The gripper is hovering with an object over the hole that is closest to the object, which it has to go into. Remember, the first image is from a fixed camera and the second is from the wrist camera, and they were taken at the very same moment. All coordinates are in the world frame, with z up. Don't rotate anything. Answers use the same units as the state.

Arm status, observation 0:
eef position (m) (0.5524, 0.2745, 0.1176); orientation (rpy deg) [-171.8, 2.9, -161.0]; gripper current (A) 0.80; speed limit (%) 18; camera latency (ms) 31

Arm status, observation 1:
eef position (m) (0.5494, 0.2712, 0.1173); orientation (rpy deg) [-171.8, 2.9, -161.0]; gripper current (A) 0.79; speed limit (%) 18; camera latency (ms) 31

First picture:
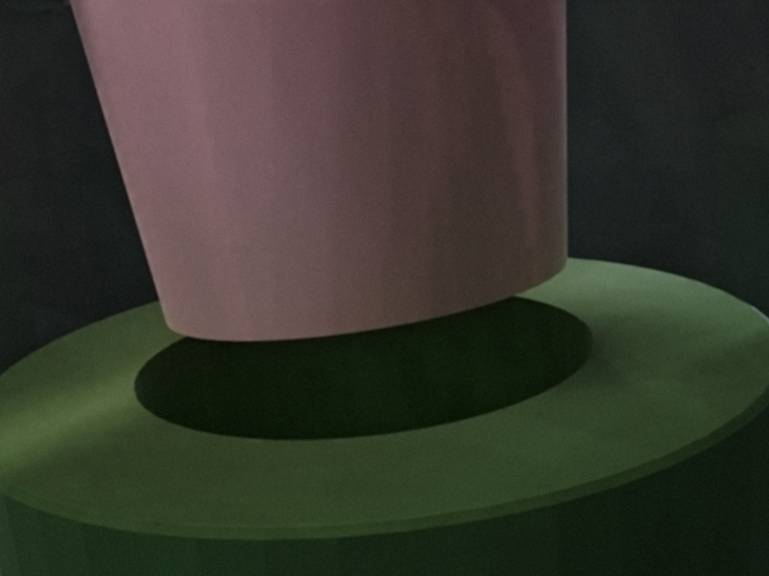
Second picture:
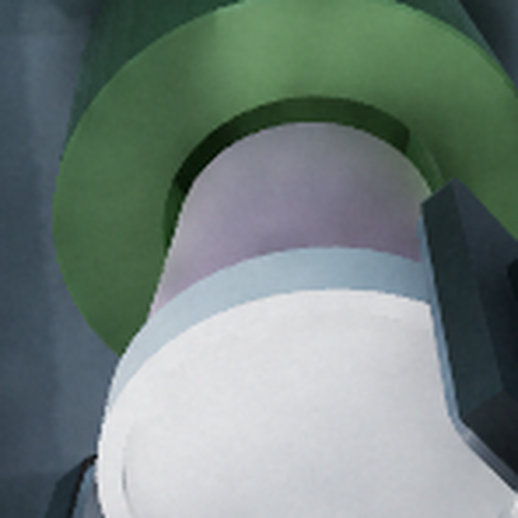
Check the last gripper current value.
0.79 A
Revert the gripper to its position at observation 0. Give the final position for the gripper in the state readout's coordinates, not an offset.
(0.5524, 0.2745, 0.1176)
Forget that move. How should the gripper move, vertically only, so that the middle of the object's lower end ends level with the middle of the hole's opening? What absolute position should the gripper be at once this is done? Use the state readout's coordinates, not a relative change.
(0.5494, 0.2712, 0.1102)
